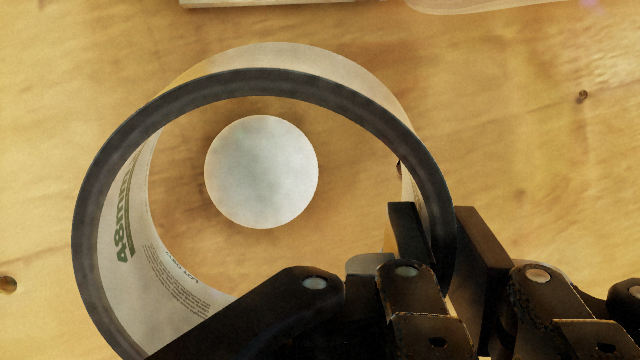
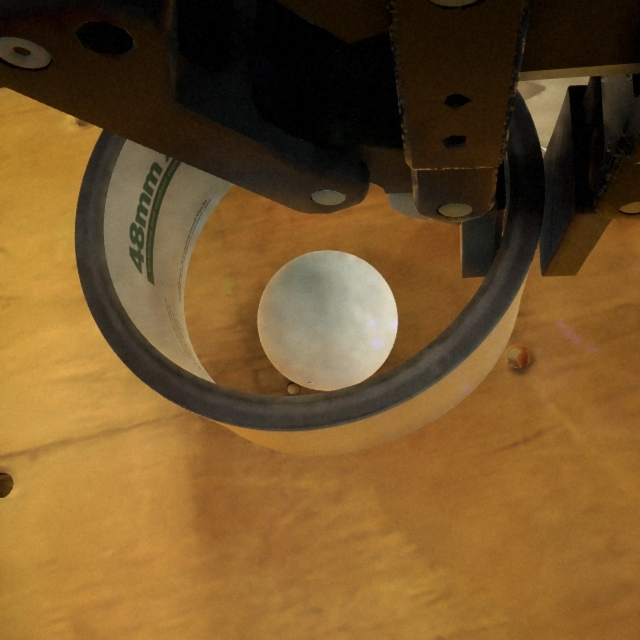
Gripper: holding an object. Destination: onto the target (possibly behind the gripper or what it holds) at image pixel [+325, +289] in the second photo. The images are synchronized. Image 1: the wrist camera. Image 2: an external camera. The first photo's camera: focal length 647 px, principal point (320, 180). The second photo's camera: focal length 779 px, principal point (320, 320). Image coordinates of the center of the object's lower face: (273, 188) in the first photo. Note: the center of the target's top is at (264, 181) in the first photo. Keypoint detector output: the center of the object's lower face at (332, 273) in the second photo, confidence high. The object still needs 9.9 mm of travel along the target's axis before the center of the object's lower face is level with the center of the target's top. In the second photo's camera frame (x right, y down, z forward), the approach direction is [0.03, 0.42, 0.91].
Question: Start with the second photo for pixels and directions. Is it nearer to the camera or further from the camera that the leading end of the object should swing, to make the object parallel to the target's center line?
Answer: Nearer
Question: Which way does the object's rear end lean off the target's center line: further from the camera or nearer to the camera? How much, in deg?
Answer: 8 degrees nearer
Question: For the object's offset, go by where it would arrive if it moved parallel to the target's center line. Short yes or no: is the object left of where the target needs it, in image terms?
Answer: No
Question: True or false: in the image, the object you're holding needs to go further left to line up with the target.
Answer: True
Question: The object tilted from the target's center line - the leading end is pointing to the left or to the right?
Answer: Right
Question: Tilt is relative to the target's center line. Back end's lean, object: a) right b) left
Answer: b
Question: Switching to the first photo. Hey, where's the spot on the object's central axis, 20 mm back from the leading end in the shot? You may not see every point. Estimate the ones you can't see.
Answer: (268, 211)
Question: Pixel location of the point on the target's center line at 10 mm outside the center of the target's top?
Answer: (266, 187)
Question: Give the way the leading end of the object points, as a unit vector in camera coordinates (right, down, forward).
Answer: [0.00, -0.31, 0.95]
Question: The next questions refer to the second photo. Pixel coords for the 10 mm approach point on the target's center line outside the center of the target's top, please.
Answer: (324, 272)
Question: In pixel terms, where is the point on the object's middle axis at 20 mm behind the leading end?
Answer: (318, 244)
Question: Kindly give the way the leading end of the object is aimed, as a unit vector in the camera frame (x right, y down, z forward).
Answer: [0.17, 0.27, 0.95]
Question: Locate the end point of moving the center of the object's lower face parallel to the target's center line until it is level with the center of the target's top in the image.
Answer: (333, 291)
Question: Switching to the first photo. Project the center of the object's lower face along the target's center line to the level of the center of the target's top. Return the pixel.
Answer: (271, 182)
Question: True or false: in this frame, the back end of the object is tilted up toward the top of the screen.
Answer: False
